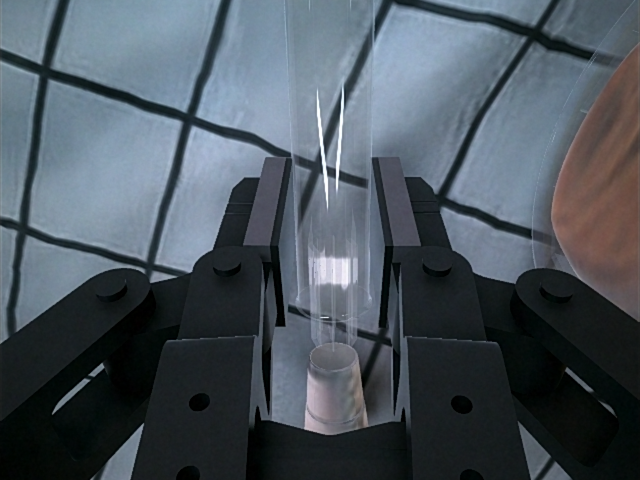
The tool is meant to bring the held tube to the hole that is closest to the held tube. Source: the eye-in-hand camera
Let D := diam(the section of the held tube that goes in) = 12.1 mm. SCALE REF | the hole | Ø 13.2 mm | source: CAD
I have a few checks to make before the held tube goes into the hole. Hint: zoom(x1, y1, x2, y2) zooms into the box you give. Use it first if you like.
zoom(190, 200, 450, 460)
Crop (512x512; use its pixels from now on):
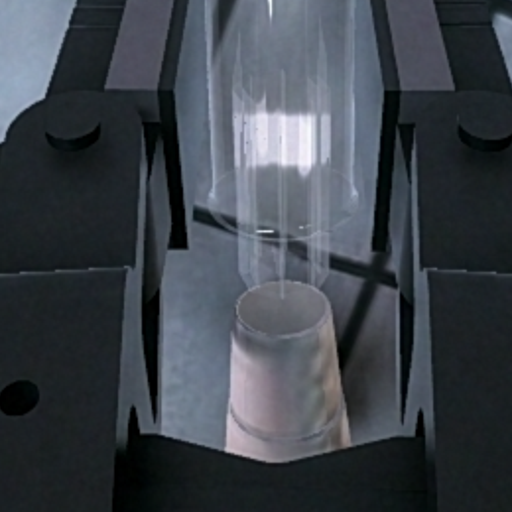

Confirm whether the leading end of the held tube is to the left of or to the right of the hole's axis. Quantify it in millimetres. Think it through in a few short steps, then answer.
Leading end at (284, 272), hole at (281, 307)
Gap along the axis ≈ 8.5 mm
Pushed straight in, it lands at (286, 321)
Its miss has a component of 3.7 px to the right
Scale that way ≈ 6.71 px/mm
Offset = 3.7 / 6.71 = 0.6 mm
Answer: 0.6 mm right

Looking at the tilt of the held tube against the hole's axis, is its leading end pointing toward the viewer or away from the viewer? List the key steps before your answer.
If it were straight, the held tube would be seen about 56° from end-on
It's seen about 54° from end-on
Its back end leans 56 - 54 = 2° toward the viewer, so its leading end points away from the viewer
Answer: away

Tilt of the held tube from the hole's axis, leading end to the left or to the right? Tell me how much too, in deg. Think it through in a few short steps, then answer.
Leading end at (284, 272)
30 mm back along its center line: (281, 84)
If it were straight, that would be at (275, 81)
The difference has a component of 5.8 px to the right
At about 7.59 px/mm, that's 5.8 / 7.59 = 0.8 mm
Its back end leans asin(0.8 / 30) = 2° that way, so its leading end points to the left
Answer: 2° left

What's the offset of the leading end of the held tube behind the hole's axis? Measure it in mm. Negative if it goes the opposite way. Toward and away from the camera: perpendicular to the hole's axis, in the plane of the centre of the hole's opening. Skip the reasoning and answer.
-3.6

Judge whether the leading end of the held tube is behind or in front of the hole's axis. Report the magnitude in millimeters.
3.6 mm in front

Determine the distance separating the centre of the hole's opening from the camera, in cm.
15.2 cm
